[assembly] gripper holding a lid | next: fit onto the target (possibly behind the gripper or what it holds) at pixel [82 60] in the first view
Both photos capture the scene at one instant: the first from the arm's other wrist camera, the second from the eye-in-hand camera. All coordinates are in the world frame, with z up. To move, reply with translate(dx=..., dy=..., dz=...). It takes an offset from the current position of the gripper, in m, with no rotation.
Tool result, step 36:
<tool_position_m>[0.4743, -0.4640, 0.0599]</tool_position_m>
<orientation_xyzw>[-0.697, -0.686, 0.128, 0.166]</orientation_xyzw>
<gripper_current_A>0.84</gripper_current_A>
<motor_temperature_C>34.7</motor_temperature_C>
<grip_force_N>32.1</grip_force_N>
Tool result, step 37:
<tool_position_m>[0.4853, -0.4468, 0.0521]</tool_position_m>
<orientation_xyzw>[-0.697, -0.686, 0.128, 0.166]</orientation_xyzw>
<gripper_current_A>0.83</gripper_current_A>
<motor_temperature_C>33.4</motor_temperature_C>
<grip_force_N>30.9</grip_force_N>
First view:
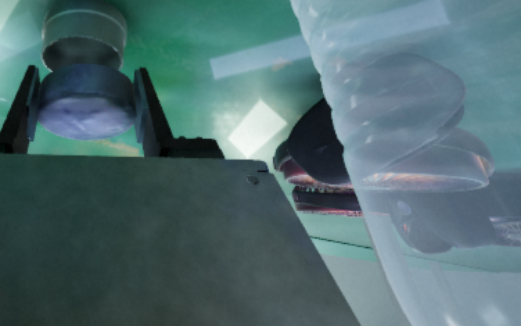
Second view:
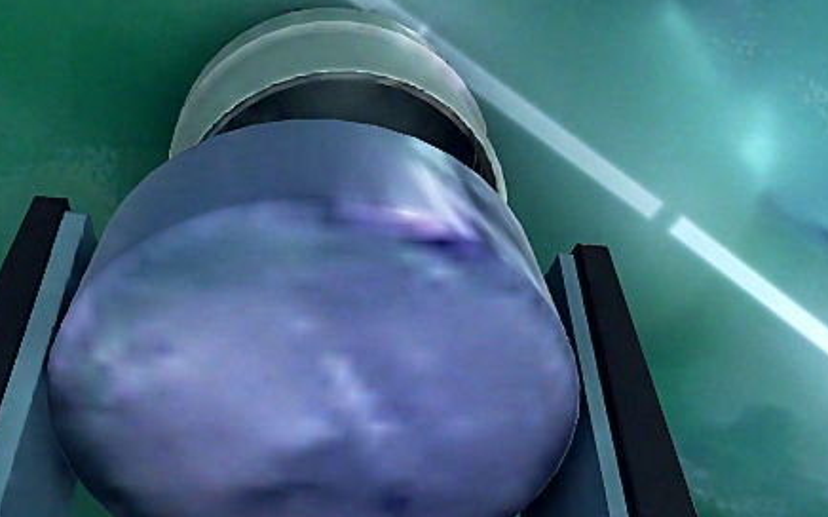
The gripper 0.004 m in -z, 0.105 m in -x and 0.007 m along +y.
translate(dx=-0.1050, dy=0.0070, dz=-0.0040)
